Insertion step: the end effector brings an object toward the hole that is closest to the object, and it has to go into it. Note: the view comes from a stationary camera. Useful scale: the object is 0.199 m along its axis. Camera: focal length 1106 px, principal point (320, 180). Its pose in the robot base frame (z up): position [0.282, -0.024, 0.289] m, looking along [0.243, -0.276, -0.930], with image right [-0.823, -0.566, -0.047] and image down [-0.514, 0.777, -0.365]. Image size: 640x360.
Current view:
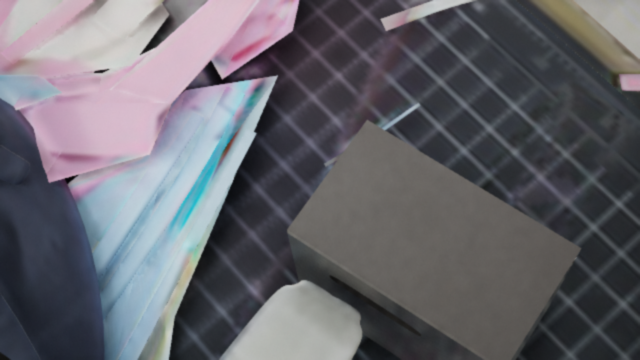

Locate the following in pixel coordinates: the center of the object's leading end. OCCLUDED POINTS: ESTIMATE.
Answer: (333, 295)
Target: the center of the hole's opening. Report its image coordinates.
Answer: (374, 305)
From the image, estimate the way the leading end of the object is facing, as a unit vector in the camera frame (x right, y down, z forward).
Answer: [0.54, -0.67, 0.51]
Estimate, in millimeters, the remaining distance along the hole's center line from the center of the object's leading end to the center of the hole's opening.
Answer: 3 mm
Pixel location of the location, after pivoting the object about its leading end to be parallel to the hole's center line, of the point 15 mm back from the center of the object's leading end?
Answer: (296, 348)
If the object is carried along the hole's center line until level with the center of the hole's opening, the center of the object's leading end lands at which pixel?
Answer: (341, 284)
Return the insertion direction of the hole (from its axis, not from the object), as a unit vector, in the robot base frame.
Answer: [0.00, -1.00, 0.00]
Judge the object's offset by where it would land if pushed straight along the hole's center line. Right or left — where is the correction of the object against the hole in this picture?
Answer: Right
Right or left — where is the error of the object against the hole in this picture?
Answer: Left
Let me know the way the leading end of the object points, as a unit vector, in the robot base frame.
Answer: [0.02, -0.97, -0.26]
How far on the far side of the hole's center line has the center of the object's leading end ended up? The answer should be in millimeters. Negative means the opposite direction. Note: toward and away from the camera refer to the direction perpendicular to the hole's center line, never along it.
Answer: 2
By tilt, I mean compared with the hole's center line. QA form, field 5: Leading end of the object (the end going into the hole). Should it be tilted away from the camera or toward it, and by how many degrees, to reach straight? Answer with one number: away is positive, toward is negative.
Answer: -15°
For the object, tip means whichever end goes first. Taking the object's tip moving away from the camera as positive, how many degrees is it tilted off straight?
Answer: 15°
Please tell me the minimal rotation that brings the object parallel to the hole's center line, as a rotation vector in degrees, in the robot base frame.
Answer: [-15, 0, -1]
